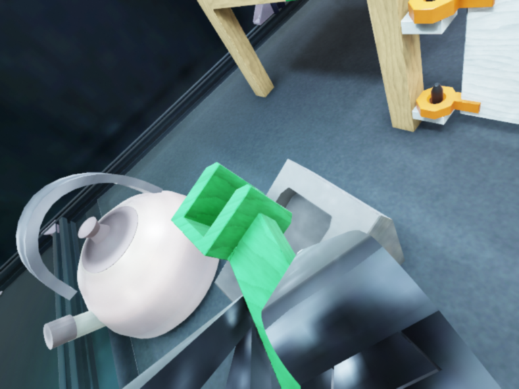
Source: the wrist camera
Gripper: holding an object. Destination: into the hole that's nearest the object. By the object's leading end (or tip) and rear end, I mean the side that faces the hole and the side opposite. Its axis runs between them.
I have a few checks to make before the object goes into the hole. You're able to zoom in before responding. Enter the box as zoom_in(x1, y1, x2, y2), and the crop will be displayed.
zoom_in(170, 130, 370, 330)
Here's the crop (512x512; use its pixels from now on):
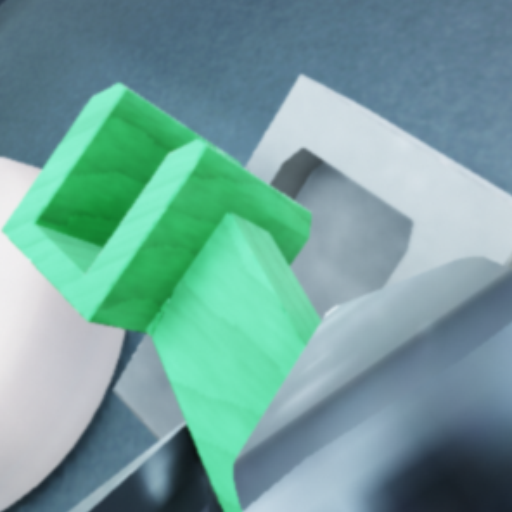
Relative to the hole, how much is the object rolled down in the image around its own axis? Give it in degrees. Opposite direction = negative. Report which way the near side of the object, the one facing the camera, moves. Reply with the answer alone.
-1
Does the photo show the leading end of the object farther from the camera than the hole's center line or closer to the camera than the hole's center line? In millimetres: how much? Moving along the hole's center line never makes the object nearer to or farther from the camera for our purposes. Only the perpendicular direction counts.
13 mm farther
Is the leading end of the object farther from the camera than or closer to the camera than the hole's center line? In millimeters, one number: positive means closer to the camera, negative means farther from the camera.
-13
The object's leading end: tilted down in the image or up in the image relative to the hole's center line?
down
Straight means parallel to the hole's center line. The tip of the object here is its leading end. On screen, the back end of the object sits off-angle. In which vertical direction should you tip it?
Down
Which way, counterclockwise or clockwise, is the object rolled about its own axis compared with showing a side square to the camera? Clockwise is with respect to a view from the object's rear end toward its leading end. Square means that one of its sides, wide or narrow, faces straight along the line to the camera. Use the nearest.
clockwise
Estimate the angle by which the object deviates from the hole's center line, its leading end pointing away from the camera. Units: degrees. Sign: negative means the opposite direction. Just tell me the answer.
2
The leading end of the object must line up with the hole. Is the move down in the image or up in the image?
down
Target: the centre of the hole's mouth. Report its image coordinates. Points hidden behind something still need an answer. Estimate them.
[306, 261]
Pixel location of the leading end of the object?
[231, 251]
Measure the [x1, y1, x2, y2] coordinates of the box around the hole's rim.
[205, 141, 422, 388]
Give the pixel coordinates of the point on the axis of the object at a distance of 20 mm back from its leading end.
[173, 225]
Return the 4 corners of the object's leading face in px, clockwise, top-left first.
[232, 158], [322, 221], [230, 352], [150, 278]
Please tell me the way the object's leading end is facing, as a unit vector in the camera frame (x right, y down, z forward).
[0.48, 0.31, 0.82]
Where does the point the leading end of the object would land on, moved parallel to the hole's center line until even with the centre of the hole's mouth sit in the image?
[244, 251]
